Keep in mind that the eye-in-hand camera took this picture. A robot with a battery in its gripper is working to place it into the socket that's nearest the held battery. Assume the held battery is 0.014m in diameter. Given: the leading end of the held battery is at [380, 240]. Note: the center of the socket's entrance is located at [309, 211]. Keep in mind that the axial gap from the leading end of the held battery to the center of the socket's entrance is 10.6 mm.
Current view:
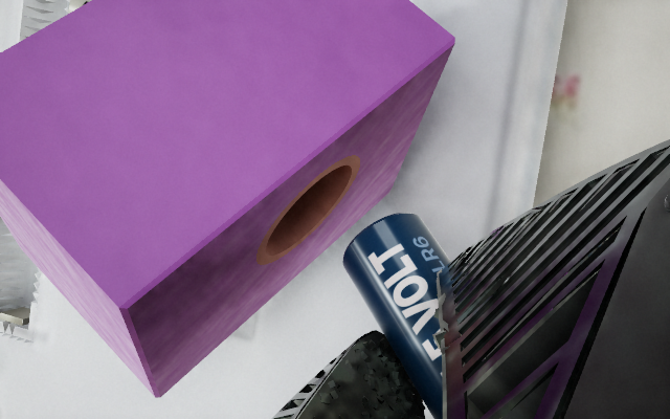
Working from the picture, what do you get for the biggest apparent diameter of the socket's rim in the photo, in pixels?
121 px

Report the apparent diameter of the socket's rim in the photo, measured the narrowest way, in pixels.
30 px

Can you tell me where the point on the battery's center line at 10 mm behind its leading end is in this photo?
[413, 291]

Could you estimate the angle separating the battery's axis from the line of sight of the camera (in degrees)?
63 deg

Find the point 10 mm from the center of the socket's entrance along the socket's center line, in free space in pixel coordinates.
[356, 255]

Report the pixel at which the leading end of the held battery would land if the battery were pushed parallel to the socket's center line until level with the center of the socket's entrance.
[332, 195]

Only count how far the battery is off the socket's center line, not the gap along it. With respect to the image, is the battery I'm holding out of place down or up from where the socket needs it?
up

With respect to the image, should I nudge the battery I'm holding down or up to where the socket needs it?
down

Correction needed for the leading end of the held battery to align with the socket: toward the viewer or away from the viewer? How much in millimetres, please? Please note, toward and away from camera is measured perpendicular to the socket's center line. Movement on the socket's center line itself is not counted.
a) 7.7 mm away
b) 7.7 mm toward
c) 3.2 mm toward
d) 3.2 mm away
c

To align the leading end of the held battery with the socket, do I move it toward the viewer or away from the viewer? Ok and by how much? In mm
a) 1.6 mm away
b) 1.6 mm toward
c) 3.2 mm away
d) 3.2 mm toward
d

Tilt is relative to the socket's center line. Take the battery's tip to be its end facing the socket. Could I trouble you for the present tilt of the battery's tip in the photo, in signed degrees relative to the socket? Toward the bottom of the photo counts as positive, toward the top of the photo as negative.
-13°

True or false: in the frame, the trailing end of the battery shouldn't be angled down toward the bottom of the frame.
True

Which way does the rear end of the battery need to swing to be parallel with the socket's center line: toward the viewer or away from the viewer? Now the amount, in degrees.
Away, 18 deg

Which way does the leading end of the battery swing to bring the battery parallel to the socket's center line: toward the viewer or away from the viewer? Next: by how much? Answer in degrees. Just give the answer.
Toward, 18 deg
